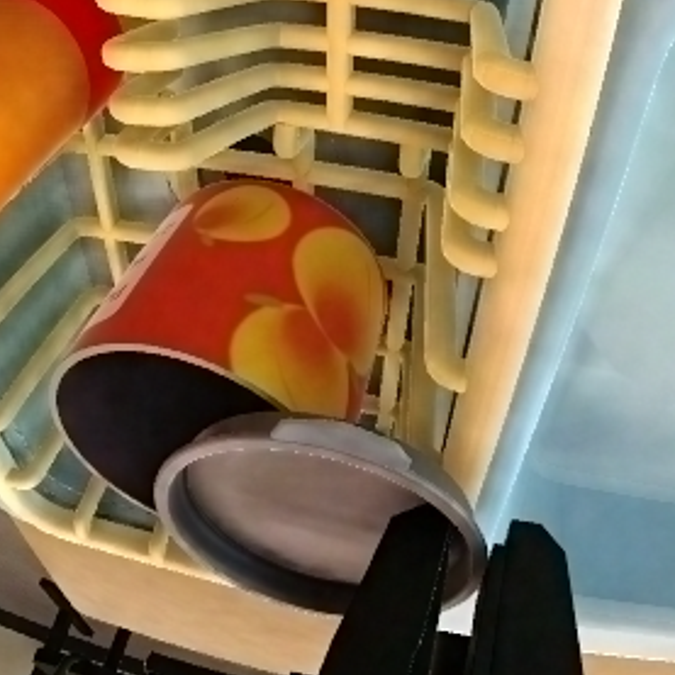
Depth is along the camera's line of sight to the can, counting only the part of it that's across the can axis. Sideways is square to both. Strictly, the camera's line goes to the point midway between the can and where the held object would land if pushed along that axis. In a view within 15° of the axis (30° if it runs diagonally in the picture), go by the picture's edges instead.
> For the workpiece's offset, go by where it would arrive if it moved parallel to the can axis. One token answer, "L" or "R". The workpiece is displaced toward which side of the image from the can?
R
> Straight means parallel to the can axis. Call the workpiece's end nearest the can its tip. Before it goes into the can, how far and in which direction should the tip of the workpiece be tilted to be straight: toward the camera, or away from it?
2° toward the camera
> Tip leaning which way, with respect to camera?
Away from the camera.
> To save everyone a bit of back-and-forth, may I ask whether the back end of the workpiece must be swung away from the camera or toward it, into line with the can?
Away
